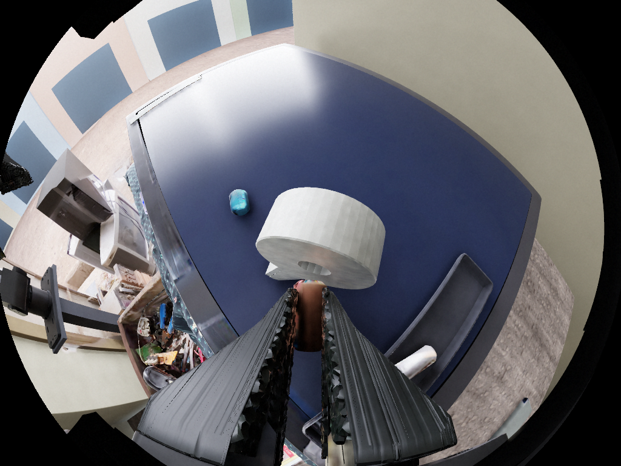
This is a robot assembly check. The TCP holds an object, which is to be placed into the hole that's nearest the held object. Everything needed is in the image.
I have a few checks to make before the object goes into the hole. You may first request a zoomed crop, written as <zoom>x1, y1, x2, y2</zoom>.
<zoom>250, 240, 380, 370</zoom>
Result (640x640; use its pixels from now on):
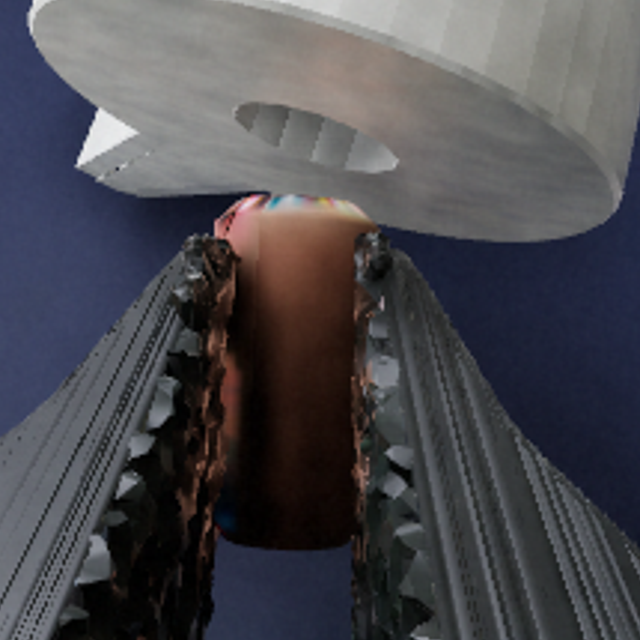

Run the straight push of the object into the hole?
Not yet. Tilt the object's tail end 15° to the left and 3° toward the viewer, pivoting on its leading end. Move the object 0.5 mm to the left and 1.6 mm away from the viewer. Then slide it straight in.
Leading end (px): [298, 204]
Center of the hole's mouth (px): [314, 139]
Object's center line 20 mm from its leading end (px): [289, 409]
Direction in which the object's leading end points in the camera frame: [0.04, -0.93, 0.37]
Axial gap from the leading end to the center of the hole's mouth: 7.2 mm
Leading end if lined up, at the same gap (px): [292, 205]
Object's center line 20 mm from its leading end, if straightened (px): [233, 399]
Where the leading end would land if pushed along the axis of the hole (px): [320, 136]
